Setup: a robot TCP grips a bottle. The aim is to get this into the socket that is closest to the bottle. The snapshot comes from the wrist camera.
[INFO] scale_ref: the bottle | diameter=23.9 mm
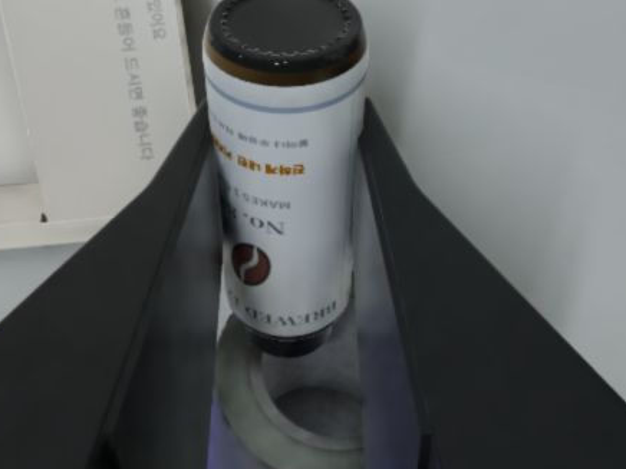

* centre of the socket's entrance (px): [334, 366]
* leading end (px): [288, 320]
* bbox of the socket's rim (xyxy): [261, 304, 407, 437]
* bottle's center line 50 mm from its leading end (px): [286, 128]
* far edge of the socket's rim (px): [344, 305]
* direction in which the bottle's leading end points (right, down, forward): [-0.01, 0.73, 0.69]
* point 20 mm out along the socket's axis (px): [346, 315]
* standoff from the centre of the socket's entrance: 6.0 mm
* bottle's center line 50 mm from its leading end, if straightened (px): [311, 153]
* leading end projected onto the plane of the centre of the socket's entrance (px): [286, 335]
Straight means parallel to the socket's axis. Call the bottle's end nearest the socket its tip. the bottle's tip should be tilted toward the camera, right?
no
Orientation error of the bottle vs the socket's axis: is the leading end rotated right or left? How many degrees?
right, 5.3°
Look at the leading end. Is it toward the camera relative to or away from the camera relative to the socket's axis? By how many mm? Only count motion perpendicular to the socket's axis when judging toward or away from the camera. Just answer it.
away, 4.9 mm
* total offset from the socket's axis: 11.9 mm
